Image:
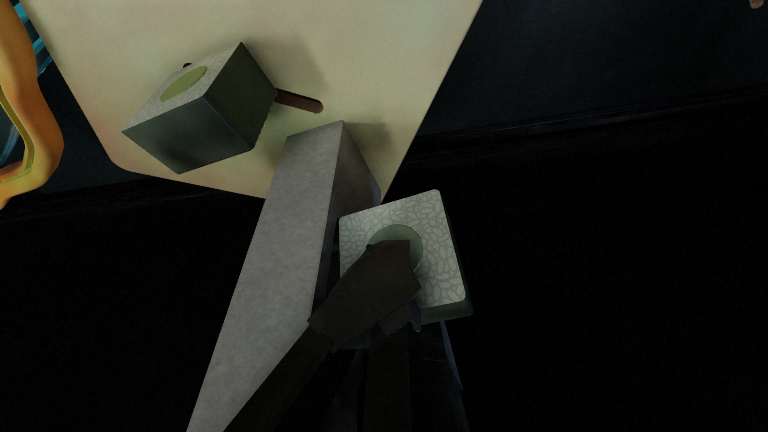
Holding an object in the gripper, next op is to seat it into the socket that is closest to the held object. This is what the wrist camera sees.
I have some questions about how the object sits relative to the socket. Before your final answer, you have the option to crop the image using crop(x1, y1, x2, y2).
crop(260, 160, 510, 410)
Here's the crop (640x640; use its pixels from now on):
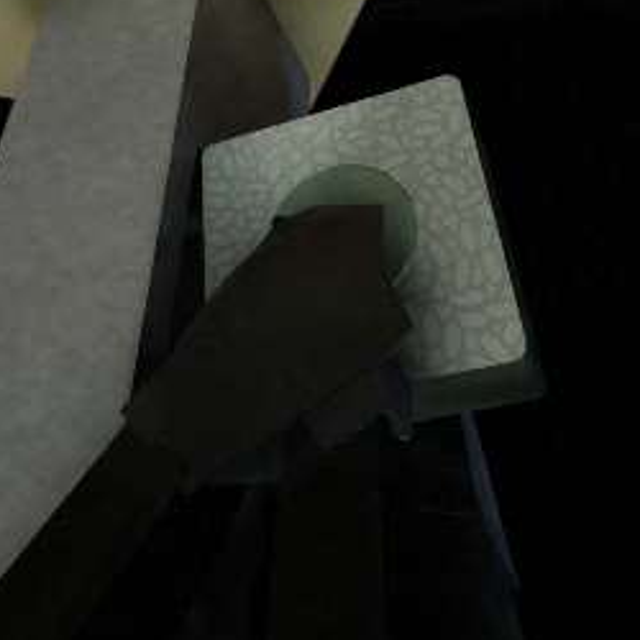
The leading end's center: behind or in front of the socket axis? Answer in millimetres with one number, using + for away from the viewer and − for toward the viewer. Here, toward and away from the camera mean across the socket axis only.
-0.6
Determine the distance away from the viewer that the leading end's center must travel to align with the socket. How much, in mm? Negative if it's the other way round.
+0.6
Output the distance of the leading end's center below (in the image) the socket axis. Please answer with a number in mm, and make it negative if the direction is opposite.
-0.3
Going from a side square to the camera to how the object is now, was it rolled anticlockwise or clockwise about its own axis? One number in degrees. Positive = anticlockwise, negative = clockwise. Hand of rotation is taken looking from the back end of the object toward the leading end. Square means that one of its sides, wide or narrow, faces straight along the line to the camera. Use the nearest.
-23
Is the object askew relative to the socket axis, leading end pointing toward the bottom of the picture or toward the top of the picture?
Down
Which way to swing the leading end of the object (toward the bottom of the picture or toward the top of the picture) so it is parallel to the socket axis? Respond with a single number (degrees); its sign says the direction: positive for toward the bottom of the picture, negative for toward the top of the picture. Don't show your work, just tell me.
-5
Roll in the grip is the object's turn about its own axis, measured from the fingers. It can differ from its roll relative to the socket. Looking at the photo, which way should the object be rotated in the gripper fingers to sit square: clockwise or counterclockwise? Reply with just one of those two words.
clockwise
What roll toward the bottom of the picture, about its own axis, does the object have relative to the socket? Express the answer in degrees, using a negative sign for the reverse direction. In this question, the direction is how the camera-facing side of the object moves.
+7
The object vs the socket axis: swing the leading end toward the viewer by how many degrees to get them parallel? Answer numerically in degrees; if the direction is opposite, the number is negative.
-1
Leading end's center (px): [239, 295]
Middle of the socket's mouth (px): [217, 300]
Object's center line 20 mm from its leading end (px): [375, 262]
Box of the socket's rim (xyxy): [157, 144, 258, 465]
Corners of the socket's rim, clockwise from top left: [196, 144], [258, 222], [240, 465], [157, 416]
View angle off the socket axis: 65°
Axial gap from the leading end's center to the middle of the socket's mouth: 3.6 mm
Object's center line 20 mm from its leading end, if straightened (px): [377, 276]
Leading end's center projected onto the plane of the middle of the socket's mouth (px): [215, 298]
